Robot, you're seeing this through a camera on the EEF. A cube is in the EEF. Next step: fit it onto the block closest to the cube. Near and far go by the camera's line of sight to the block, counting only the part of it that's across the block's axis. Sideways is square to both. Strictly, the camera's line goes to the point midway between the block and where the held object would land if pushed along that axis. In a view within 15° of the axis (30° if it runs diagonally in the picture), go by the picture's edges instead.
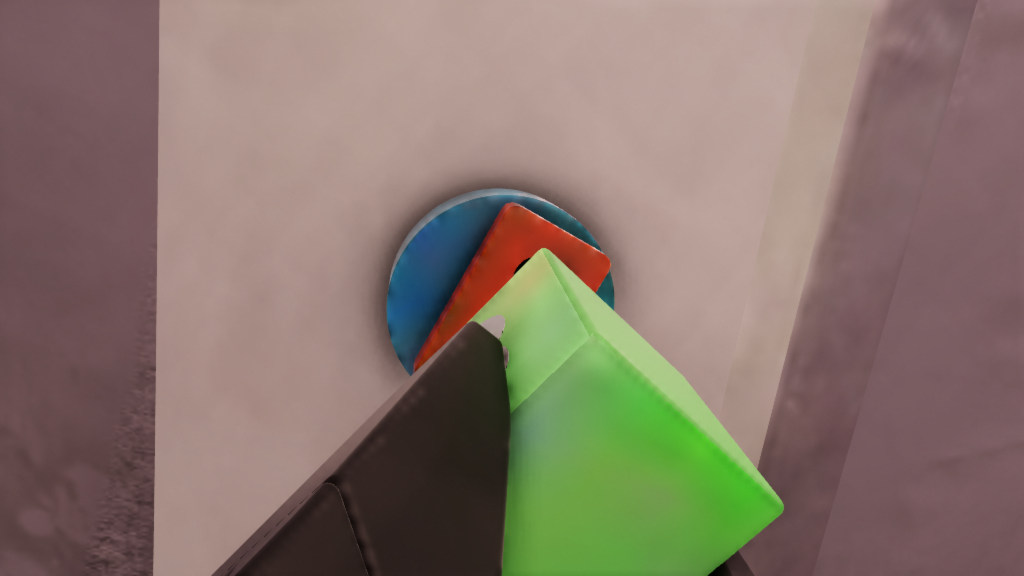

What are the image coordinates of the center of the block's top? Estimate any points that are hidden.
(512,320)
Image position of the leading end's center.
(542,385)
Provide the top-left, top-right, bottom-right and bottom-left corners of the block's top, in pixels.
(512,200), (616,261), (513,429), (408,380)
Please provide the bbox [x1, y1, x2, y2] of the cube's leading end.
[393, 243, 685, 508]
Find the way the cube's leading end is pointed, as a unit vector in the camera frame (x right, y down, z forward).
[-0.10, -0.32, 0.94]
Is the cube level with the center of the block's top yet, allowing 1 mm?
no
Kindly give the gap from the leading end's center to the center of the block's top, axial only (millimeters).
52
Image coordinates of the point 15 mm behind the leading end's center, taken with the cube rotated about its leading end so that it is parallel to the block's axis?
(570,442)
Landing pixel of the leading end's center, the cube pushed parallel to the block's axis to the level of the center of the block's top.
(493,285)
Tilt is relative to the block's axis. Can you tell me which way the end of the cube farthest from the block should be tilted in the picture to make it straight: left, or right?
Right
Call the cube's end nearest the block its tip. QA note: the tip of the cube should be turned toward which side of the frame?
Left
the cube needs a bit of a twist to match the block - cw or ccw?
ccw
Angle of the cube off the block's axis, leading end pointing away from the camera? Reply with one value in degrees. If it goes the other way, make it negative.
-2
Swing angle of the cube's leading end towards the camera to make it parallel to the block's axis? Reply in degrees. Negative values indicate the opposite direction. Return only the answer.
-2
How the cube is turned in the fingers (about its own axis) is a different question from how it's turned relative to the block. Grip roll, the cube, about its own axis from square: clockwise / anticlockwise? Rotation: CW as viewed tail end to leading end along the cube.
clockwise
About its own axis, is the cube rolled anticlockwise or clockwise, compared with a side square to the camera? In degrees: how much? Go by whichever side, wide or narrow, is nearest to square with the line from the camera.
29° anticlockwise
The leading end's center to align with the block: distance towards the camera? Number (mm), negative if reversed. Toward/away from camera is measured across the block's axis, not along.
-9
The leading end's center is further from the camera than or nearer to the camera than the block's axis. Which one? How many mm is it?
9 mm nearer
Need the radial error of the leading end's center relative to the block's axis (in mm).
9
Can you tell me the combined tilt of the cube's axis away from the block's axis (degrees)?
5
